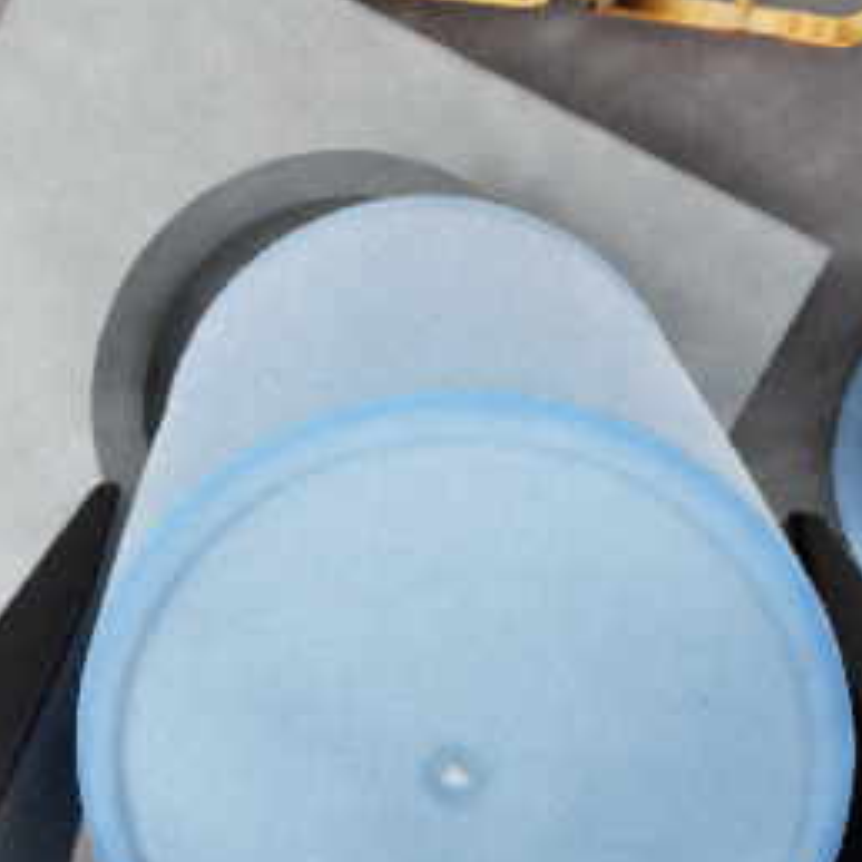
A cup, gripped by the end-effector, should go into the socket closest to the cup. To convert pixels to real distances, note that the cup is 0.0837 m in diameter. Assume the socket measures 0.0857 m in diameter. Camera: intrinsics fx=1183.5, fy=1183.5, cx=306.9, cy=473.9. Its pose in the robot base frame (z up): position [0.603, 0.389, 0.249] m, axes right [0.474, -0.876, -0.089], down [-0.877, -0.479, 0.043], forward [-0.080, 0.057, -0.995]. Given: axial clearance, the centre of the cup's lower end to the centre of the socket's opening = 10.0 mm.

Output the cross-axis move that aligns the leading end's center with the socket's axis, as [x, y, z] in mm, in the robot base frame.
[1.7, 16.8, 0.0]
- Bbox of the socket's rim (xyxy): [91, 150, 596, 657]
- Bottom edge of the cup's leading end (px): (420, 708)
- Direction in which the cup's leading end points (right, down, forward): [0.07, -0.22, 0.97]

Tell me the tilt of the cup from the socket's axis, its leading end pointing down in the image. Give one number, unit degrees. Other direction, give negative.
-10.1

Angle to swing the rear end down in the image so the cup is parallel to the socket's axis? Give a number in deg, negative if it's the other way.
-10.1
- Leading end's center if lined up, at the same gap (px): (335, 404)
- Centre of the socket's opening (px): (339, 405)

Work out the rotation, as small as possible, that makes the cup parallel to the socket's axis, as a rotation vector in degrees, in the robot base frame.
[-6, 8, 0]
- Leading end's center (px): (422, 464)

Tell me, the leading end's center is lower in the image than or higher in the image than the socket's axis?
Lower

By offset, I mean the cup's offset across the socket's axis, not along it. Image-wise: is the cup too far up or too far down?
Too far down

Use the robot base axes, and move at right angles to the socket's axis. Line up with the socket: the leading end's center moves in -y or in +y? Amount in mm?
16.8 mm +y
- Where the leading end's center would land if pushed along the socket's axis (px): (421, 462)

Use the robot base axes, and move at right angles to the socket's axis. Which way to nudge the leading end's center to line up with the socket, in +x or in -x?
+x

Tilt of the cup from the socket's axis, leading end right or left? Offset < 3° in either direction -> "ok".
ok
